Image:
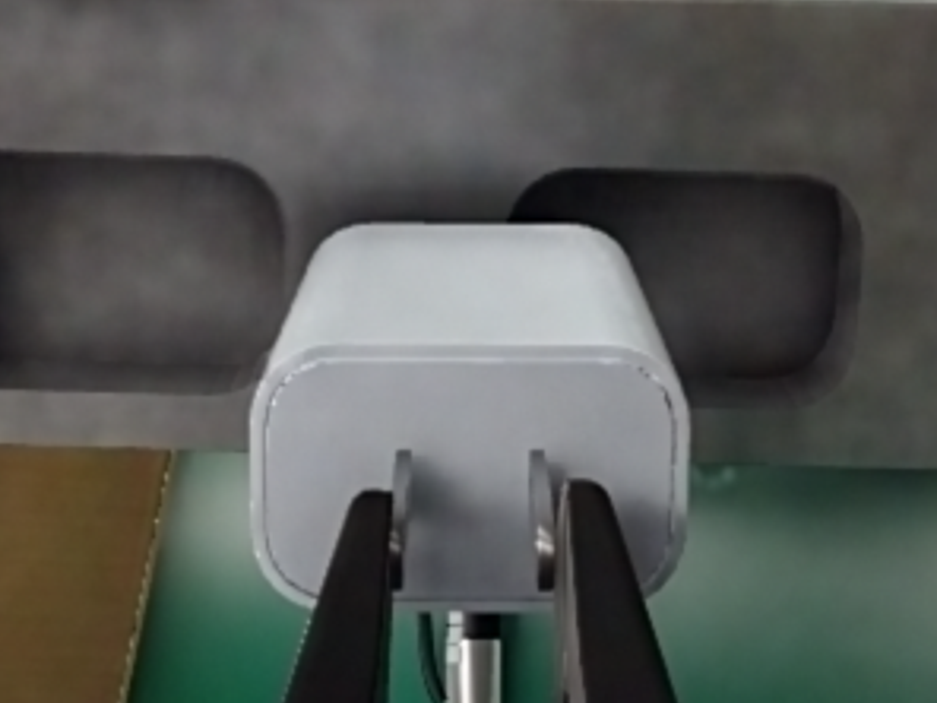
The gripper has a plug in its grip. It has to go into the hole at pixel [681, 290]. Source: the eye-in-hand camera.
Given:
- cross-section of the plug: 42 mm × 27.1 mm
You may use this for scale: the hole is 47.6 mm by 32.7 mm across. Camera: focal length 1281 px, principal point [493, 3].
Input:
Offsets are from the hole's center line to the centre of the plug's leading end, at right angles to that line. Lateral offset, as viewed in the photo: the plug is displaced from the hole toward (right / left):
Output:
Left
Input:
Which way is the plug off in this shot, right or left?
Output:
It's off to the left.
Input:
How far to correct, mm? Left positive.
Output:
-28.0 mm
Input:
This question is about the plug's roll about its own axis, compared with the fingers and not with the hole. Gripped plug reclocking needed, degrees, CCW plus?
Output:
-1.6°
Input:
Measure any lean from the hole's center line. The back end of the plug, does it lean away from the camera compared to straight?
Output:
No
